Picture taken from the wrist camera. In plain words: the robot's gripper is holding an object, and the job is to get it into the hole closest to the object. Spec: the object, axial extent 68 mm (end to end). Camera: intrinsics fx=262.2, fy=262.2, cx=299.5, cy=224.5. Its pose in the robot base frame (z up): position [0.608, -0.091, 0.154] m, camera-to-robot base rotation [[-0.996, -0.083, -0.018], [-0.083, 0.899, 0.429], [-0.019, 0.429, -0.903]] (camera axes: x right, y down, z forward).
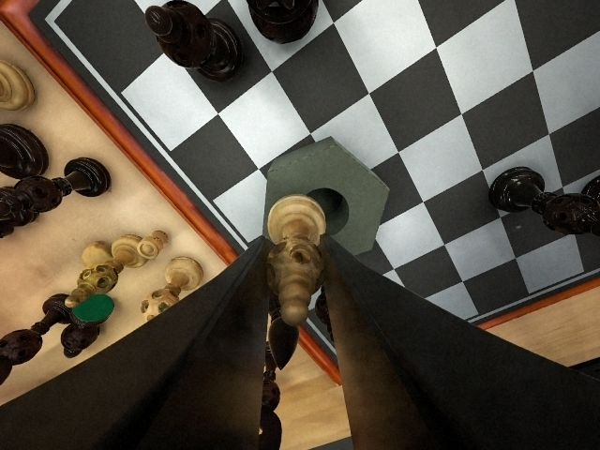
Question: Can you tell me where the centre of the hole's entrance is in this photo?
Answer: (323, 213)
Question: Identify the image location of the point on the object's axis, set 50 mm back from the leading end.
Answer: (294, 283)
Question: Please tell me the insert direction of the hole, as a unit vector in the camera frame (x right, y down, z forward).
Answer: [0.02, -0.43, 0.90]
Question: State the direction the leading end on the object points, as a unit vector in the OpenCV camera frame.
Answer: [0.01, -0.43, 0.90]
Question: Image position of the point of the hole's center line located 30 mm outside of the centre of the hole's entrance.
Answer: (327, 239)
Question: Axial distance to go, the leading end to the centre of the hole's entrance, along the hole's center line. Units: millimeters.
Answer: 15.9 mm
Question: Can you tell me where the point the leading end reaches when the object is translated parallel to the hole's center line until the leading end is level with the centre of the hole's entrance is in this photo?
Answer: (298, 208)
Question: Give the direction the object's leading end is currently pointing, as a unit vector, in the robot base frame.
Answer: [0.01, 0.00, -1.00]
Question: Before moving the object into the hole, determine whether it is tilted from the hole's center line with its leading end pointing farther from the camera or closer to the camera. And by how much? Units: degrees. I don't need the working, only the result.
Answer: 0°
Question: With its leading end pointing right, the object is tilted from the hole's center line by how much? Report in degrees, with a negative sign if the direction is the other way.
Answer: -1
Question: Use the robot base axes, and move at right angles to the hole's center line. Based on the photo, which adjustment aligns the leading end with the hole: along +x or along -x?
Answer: -x
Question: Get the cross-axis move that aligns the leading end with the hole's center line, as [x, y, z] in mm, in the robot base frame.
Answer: [-14.2, 1.9, 0.0]
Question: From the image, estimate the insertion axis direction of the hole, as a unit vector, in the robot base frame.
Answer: [0.00, 0.00, -1.00]
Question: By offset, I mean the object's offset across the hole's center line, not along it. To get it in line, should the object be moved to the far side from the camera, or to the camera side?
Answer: To the far side from the camera, 3.9 mm.
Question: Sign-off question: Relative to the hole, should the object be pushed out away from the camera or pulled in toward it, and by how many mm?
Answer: Out away from the camera, 3.9 mm
